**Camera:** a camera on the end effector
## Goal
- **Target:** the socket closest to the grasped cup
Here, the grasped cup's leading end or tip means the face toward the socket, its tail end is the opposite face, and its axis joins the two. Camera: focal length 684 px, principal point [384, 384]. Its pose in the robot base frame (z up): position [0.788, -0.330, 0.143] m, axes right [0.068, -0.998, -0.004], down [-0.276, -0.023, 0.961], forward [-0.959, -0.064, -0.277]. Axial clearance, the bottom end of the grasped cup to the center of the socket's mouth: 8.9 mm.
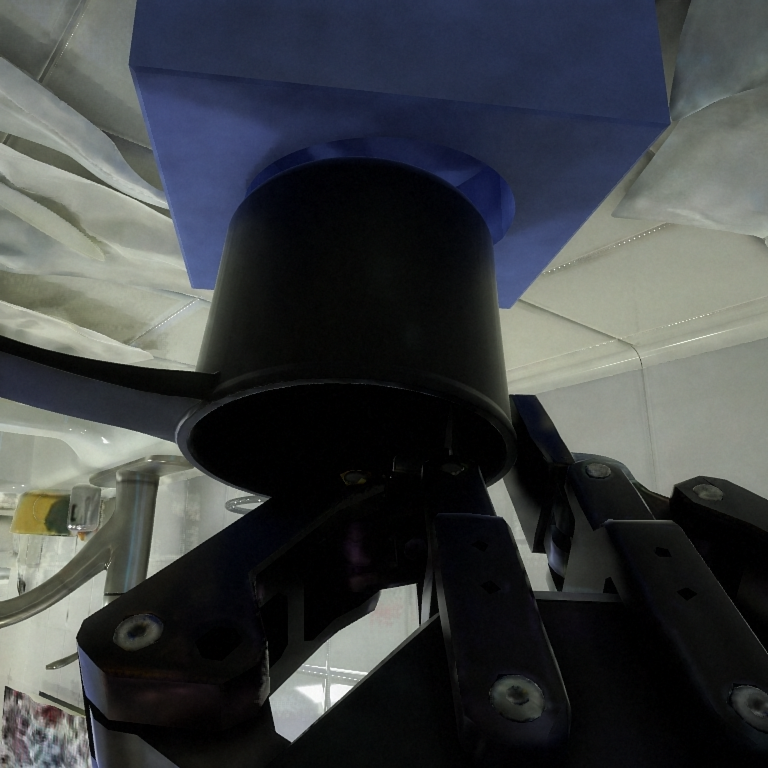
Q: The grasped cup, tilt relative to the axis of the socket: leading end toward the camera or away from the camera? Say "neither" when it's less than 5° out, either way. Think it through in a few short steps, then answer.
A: If it were straight, the grasped cup would be seen about 63° from end-on
It's seen about 50° from end-on
Its tail end leans 63 - 50 = 13° toward the camera, so its leading end points away from the camera
So: away
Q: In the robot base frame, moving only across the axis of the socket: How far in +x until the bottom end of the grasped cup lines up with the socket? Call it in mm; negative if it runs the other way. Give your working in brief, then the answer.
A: Move right ≈ 5.4 mm, along [0.04, -1.00, 0.00]
Move away from the camera ≈ 1.0 mm, along [-1.00, -0.04, 0.00]
x: 5.4 × 0.04 + 1.0 × -1.0 = -0.8 mm
So: -0.8
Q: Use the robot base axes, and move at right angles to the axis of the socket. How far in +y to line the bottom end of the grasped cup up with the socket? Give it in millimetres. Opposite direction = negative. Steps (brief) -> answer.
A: Move right ≈ 5.4 mm, along [0.04, -1.00, 0.00]
Move away from the camera ≈ 1.0 mm, along [-1.00, -0.04, 0.00]
y: 5.4 × -1.0 + 1.0 × -0.04 = -5.4 mm
So: -5.4
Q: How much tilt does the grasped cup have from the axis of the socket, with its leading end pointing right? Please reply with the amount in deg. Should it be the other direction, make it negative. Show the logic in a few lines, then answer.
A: Leading end at [359, 247]
50 mm back along its center line: [354, 412]
If it were straight, that would be at [357, 427]
The difference has a component of 2.0 px left
At about 4.11 px/mm, that's 2.0 / 4.11 = 0.5 mm
Its tail end leans asin(0.5 / 50) = 1° that way, so its leading end points right
So: +1
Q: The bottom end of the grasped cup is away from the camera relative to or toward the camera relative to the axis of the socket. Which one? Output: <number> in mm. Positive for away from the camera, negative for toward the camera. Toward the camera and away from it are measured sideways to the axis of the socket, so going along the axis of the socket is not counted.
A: -1.0
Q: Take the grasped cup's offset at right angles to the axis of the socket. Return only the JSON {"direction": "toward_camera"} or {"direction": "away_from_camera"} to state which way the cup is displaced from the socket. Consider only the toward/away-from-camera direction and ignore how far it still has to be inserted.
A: {"direction": "toward_camera"}
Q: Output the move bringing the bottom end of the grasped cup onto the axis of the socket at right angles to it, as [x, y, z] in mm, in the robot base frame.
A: [-0.8, -5.4, 0.0]
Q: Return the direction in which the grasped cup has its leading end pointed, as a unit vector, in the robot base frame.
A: [-0.22, -0.02, -0.98]
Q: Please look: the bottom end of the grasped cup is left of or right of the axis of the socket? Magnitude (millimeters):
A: left, 5.4 mm
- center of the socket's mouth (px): [379, 220]
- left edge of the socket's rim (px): [245, 218]
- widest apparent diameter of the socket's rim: 271 px
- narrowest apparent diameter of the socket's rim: 139 px
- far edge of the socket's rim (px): [377, 277]
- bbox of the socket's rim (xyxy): [244, 137, 514, 276]
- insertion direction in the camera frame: [0.00, -0.96, 0.28]
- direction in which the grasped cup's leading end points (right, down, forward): [0.01, -0.88, 0.48]
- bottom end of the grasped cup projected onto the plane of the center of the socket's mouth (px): [360, 218]
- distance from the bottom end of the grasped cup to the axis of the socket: 5.5 mm
